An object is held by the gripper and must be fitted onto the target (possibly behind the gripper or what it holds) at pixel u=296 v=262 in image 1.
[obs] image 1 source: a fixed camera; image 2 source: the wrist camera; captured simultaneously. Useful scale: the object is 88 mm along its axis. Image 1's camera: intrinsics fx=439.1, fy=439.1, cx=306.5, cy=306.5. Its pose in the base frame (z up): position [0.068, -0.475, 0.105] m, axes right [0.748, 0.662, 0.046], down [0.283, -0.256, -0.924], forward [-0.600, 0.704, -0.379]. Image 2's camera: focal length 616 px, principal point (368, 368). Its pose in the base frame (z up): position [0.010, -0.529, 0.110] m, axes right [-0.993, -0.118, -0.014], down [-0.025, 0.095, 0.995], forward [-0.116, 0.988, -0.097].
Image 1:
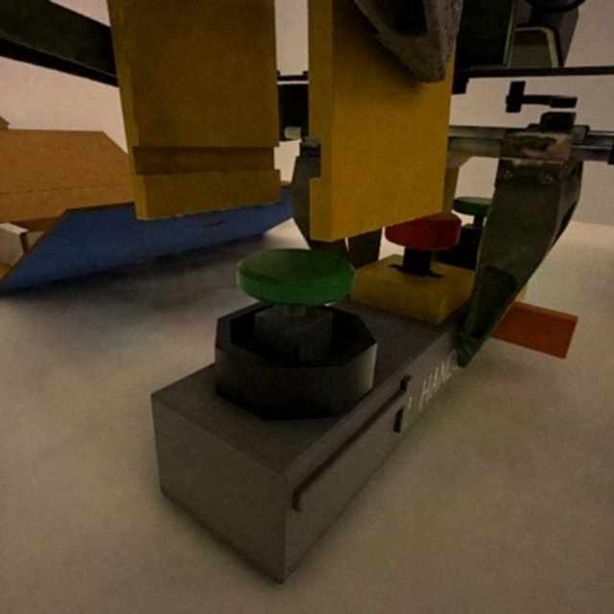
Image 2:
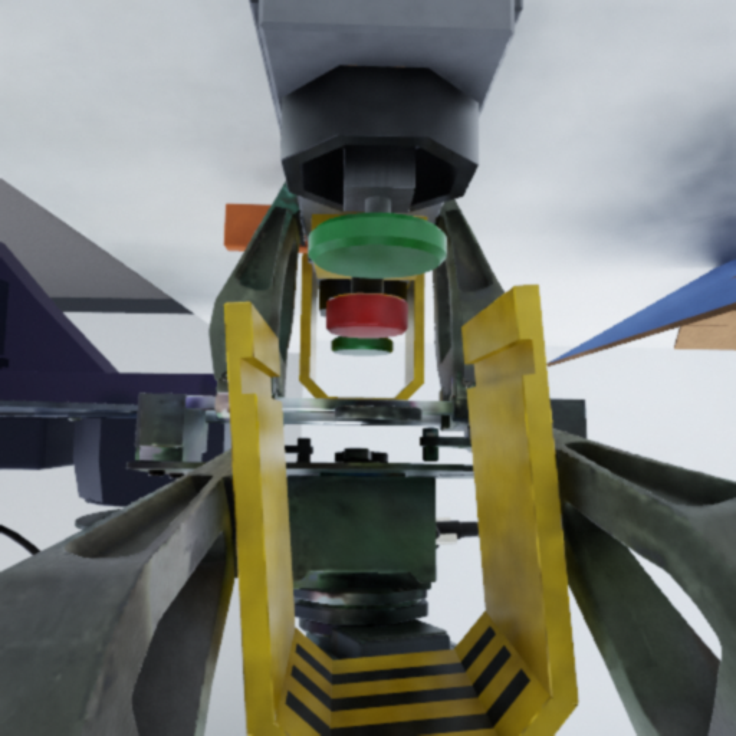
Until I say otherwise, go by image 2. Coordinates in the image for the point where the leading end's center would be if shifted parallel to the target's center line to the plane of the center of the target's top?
(376, 259)

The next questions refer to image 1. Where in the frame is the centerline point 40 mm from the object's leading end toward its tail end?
(286, 33)

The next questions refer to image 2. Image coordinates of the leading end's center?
(375, 316)

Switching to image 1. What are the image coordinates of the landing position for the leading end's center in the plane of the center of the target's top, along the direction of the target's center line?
(290, 264)

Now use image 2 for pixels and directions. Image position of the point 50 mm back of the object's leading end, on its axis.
(392, 541)

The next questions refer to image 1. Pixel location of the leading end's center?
(291, 215)

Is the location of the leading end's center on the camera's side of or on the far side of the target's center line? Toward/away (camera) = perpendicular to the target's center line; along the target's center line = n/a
Camera's side

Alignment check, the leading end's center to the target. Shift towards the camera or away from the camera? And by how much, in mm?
Away, 3 mm

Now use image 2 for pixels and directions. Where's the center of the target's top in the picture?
(376, 263)

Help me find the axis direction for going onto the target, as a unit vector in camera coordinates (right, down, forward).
[0.01, -1.00, 0.10]

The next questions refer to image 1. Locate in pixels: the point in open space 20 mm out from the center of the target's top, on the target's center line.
(299, 185)

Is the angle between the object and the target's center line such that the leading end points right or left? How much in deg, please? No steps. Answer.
Right, 3 degrees

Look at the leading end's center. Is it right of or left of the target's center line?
Left

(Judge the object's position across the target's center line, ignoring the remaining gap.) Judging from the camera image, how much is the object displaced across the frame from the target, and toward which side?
2 mm toward the left

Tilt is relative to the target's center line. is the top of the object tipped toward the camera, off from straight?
no

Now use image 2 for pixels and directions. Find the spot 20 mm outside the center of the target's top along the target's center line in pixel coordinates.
(375, 348)
